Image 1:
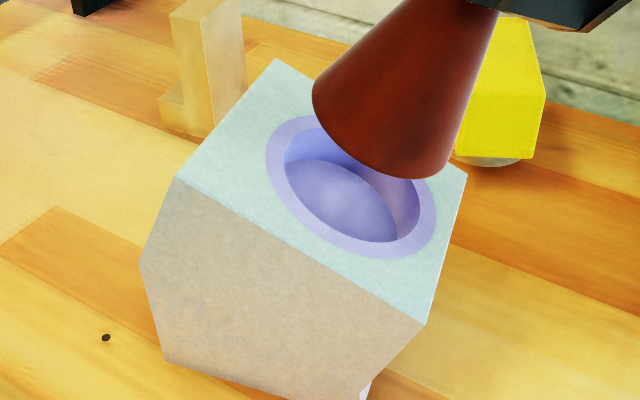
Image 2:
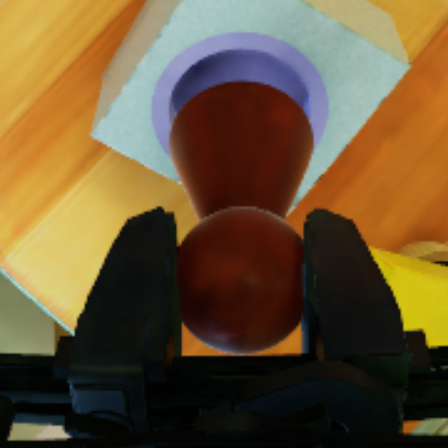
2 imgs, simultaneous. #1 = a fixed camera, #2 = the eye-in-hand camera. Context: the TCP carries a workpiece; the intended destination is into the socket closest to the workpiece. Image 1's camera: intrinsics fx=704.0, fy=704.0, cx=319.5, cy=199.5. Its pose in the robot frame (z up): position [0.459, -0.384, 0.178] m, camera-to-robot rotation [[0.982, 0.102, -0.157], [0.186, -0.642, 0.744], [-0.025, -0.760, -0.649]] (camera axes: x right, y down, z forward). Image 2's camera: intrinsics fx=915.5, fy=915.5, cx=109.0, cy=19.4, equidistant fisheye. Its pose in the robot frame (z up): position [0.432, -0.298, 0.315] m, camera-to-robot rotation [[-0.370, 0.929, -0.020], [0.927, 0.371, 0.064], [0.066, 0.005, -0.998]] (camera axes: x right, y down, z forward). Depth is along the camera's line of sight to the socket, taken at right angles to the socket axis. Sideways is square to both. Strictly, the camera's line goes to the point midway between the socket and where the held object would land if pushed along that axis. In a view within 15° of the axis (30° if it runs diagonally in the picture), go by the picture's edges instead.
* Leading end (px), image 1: (380, 122)
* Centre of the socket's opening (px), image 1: (353, 181)
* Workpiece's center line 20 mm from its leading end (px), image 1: (420, 62)
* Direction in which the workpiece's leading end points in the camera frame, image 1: [-0.41, 0.63, 0.66]
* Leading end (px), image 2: (241, 142)
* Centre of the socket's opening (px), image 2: (239, 112)
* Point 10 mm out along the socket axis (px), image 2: (240, 130)
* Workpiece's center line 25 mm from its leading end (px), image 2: (241, 197)
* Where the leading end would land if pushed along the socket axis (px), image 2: (239, 102)
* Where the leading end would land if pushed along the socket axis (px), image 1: (342, 180)

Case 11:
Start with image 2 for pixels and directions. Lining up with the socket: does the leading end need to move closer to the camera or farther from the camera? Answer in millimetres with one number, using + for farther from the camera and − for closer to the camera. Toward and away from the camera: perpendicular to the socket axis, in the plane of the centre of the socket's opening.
4

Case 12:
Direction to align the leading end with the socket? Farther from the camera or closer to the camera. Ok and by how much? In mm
4 mm farther

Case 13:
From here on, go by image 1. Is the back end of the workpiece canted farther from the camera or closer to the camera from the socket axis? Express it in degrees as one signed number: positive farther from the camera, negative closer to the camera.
-1
